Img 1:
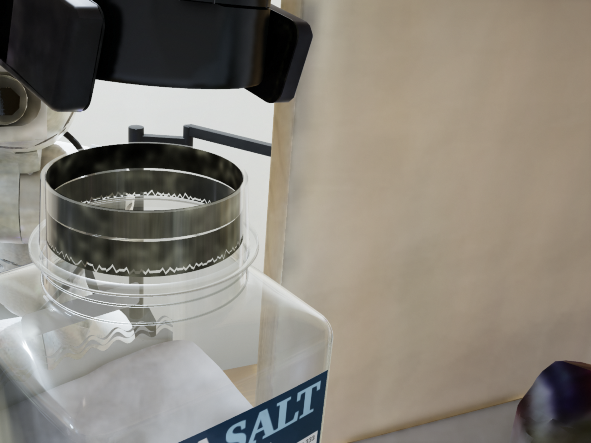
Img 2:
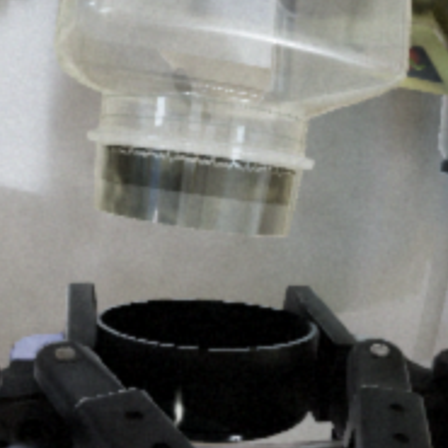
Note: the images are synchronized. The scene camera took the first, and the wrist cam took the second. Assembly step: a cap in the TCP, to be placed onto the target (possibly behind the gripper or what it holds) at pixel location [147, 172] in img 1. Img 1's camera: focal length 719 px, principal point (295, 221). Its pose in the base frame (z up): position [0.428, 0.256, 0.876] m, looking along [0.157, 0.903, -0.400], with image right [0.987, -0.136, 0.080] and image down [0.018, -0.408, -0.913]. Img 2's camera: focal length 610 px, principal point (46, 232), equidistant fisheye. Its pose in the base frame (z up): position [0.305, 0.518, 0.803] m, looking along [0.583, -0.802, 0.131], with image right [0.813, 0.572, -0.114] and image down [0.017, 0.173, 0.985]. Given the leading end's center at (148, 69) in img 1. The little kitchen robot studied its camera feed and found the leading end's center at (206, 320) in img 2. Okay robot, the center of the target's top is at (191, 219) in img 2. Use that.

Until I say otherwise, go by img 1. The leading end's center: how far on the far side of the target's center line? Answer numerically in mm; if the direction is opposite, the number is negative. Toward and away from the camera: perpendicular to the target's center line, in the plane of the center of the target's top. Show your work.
Img 1: leading end at (148, 69), target at (147, 172)
Img 2: leading end at (206, 320), target at (191, 219)
Let g be the gap along the axis, d the offset away from img 1's camera, and s the offset to the right in img 1
s ≈ 0.5 mm
In img 1 it looks 24.7 mm out along the axis: 0.94 g + 0.35 d = 24.7
In img 2 it looks 7.3 mm across the axis (right is positive): 0.73 d + 0.69 s = 7.3
Solving: g = 22.7 mm, d = 9.5 mm
=> 9.5
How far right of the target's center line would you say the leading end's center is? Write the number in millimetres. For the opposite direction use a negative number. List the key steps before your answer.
Leading end at (148, 69), target at (147, 172)
Gap along the axis ≈ 22.8 mm
Pushed straight on, it lands at (149, 159)
Its miss has a component of 2.0 px right
Scale that way ≈ 4.16 px/mm
Offset = 2.0 / 4.16 = 0.5 mm
=> 0.5
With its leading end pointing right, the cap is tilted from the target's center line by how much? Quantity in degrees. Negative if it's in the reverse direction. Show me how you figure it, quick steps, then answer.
Leading end at (148, 69)
10 mm back along its center line: (151, 26)
If it were straight, that would be at (148, 26)
The difference has a component of 2.5 px right
At about 4.37 px/mm, that's 2.5 / 4.37 = 0.6 mm
Its tail end leans asin(0.6 / 10) = 3° that way, so its leading end points left
=> -3
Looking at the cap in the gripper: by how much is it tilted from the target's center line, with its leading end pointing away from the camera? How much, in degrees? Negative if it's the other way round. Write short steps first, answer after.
Leading end at (148, 69)
10 mm back along its center line: (151, 26)
If it were straight, that would be at (148, 26)
The difference has a component of 0.6 px away from the camera
At about 0.71 px/mm, that's 0.6 / 0.71 = 0.8 mm
Its tail end leans asin(0.8 / 10) = 5° that way, so its leading end points towards the camera
=> -5
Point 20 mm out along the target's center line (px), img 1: (146, 90)
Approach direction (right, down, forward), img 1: [-0.08, 0.91, 0.40]
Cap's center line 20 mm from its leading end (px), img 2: (200, 398)
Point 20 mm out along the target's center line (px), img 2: (179, 299)
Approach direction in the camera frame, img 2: [0.11, -0.98, -0.13]
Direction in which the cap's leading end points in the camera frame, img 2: [0.02, -1.00, -0.08]
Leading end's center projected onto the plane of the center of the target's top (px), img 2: (221, 226)
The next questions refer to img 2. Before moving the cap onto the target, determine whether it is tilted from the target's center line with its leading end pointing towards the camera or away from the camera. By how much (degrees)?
Away, 1°
